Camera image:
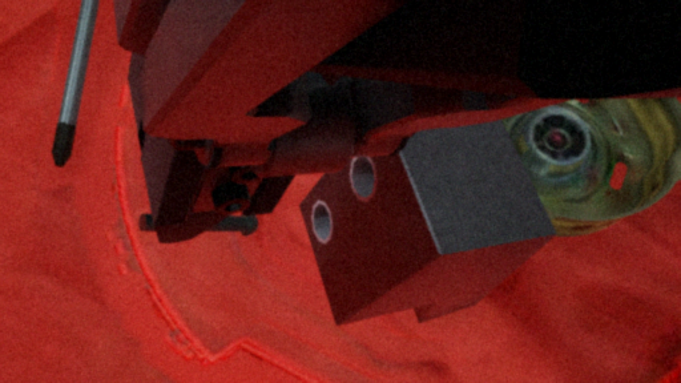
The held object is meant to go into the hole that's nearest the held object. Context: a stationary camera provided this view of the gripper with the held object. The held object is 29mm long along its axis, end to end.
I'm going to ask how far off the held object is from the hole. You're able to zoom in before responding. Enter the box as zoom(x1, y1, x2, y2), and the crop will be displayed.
zoom(180, 100, 360, 280)
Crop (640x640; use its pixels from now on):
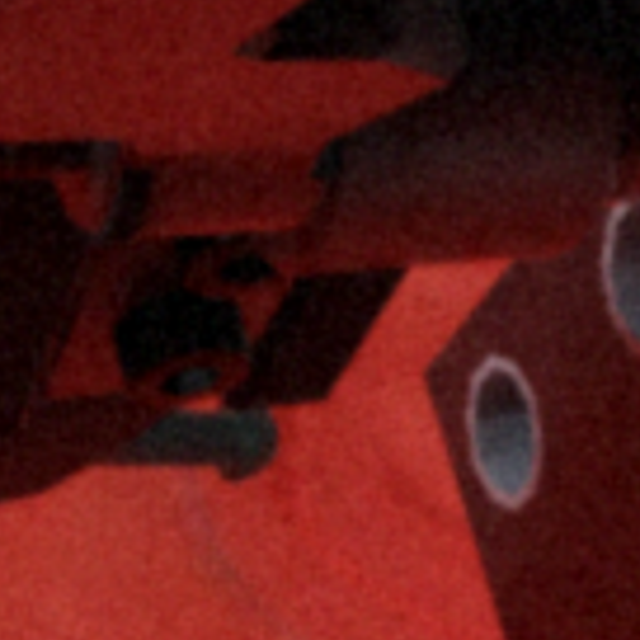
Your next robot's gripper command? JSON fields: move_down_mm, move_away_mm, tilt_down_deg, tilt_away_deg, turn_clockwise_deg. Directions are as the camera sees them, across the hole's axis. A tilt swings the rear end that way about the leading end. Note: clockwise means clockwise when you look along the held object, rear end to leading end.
{"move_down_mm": 1.6, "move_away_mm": -0.4, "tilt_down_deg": 6, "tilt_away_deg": 13, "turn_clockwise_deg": 0}
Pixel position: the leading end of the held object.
[262, 439]
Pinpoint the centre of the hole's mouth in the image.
[503, 432]
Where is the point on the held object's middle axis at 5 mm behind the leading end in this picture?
[202, 438]
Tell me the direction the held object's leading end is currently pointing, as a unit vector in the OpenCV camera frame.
[0.73, 0.05, 0.68]
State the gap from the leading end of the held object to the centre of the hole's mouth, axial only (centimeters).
1.90 cm
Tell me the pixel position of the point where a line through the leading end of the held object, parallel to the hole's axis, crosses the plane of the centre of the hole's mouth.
[498, 411]
